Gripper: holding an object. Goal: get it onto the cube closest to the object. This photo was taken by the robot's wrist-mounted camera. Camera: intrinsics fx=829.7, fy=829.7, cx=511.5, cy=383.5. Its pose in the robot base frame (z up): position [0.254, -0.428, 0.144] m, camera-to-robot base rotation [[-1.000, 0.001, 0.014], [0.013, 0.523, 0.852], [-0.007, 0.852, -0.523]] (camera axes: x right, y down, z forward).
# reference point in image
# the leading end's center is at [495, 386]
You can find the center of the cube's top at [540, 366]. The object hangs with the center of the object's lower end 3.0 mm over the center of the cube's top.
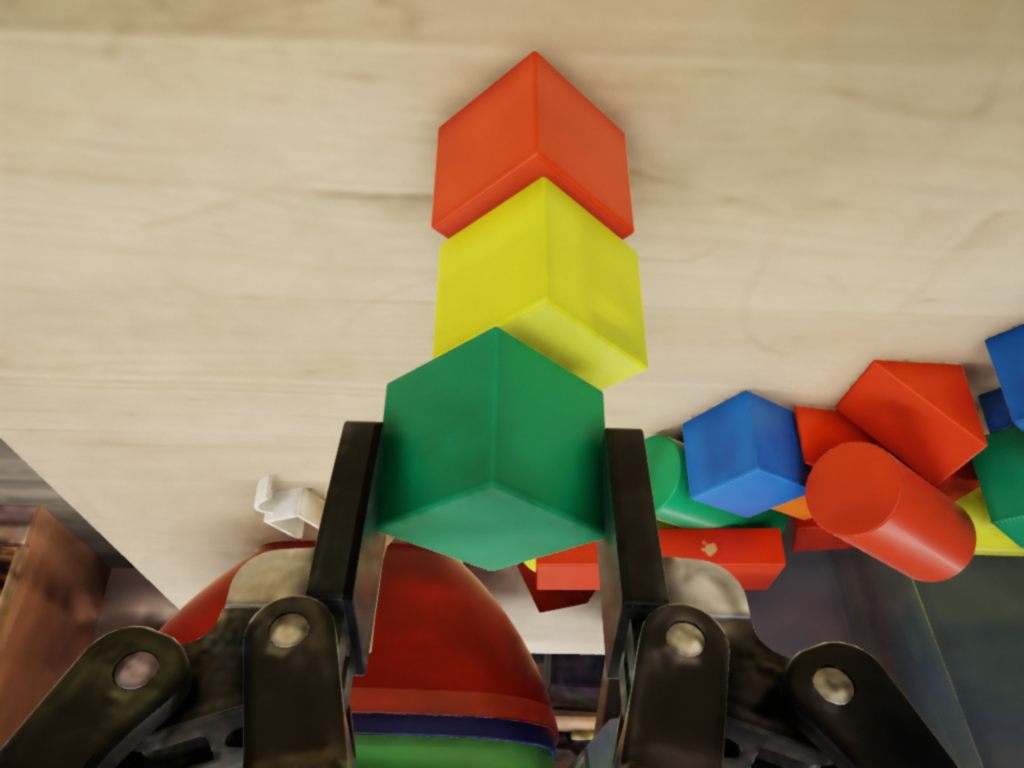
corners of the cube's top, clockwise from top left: [429, 362], [546, 298], [651, 371], [536, 420]
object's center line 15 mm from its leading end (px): [493, 458]
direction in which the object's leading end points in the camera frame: [0.01, -0.86, 0.52]
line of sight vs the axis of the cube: 57°
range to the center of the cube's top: 15.6 cm

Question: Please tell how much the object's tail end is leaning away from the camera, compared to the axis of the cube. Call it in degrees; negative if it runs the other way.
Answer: 0

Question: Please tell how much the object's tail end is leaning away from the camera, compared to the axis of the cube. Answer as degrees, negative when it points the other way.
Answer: 0

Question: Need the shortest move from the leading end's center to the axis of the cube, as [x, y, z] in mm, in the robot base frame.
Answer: [-8.5, -2.1, 0.0]

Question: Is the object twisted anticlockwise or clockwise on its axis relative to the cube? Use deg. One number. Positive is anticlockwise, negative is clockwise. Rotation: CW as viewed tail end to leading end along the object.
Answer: 0

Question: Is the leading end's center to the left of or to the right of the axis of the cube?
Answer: left

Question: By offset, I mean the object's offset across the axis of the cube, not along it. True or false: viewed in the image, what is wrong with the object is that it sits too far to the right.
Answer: False

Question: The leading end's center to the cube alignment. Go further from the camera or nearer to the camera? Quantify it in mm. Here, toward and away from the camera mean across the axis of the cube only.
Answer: 2 mm nearer

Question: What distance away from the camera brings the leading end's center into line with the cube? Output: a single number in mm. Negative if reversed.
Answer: -2

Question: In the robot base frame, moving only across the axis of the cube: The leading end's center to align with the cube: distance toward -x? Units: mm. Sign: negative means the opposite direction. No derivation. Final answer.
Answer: 9

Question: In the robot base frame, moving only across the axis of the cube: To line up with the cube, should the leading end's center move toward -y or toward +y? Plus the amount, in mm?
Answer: 2 mm -y
